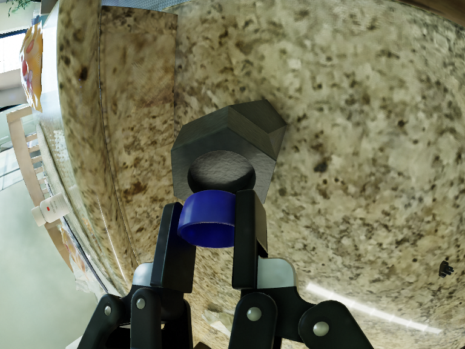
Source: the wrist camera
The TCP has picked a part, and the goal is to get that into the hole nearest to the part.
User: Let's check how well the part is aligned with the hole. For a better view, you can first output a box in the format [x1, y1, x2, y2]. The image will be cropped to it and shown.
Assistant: [140, 130, 280, 270]
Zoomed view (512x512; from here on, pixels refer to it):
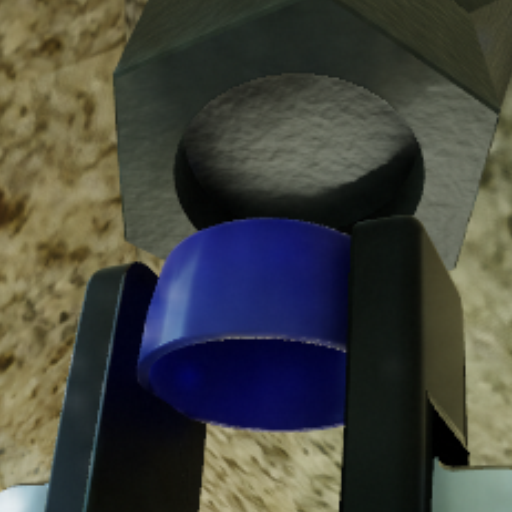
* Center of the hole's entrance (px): [298, 183]
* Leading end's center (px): [276, 276]
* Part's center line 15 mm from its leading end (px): [268, 390]
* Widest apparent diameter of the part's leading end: 226 px
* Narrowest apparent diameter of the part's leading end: 114 px
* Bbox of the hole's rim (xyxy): [173, 73, 424, 272]
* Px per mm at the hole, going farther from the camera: 5.6
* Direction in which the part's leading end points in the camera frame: [0.02, -0.79, 0.62]
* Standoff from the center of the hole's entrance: 18 mm
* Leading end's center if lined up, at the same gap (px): [293, 275]
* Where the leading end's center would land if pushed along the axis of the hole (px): [284, 184]
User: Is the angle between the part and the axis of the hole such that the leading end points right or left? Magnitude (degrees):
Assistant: 0°
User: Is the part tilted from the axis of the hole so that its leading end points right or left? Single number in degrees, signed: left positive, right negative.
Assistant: 0
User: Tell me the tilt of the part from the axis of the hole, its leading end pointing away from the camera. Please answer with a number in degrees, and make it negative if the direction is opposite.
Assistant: -15
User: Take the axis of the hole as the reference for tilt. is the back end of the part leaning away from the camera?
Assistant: yes
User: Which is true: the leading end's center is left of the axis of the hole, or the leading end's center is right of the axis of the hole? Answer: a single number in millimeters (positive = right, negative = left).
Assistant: -2
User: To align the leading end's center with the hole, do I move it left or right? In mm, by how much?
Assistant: Right, 2 mm
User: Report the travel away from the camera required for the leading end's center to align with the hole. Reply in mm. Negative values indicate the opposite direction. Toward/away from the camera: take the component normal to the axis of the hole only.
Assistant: 0
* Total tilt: 15°
